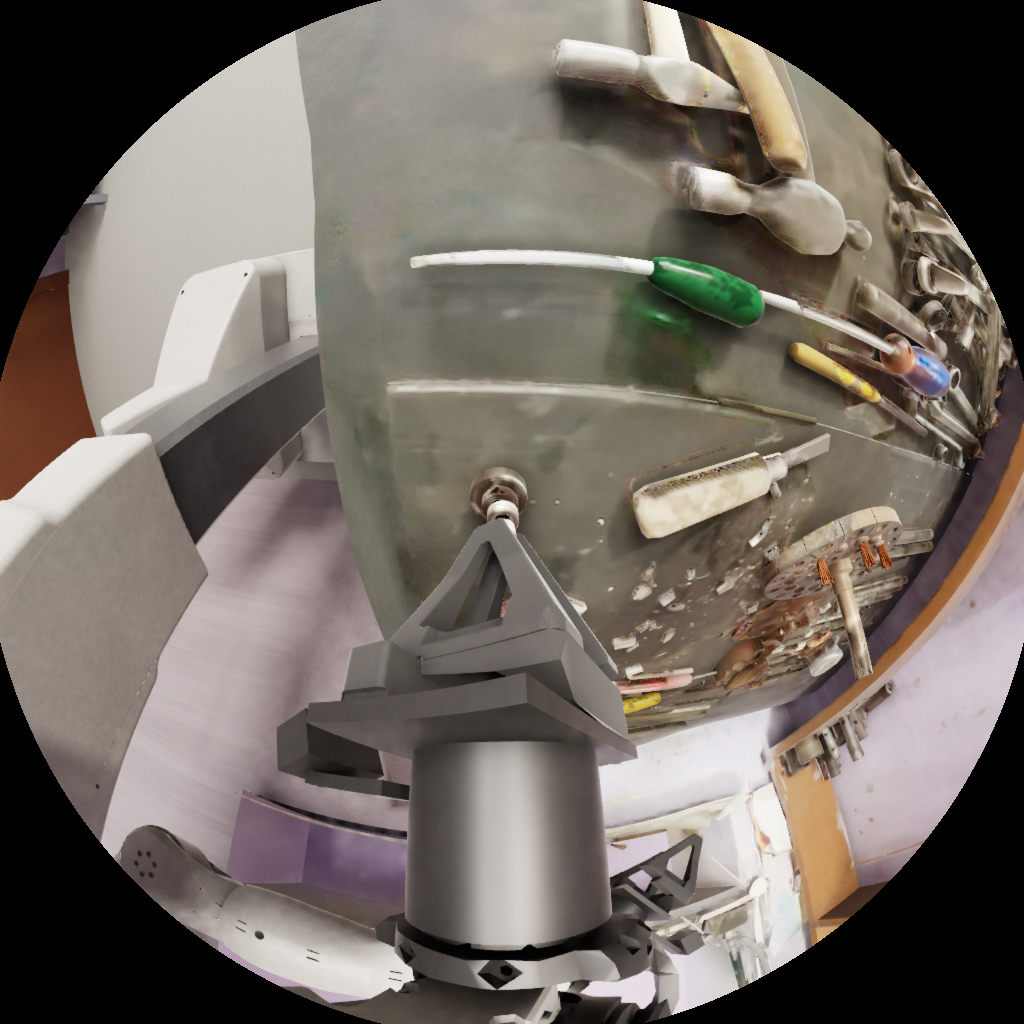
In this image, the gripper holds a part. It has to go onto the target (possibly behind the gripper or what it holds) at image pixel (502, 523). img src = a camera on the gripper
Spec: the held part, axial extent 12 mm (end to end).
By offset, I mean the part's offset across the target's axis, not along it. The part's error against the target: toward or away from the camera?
Toward

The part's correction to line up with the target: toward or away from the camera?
Away
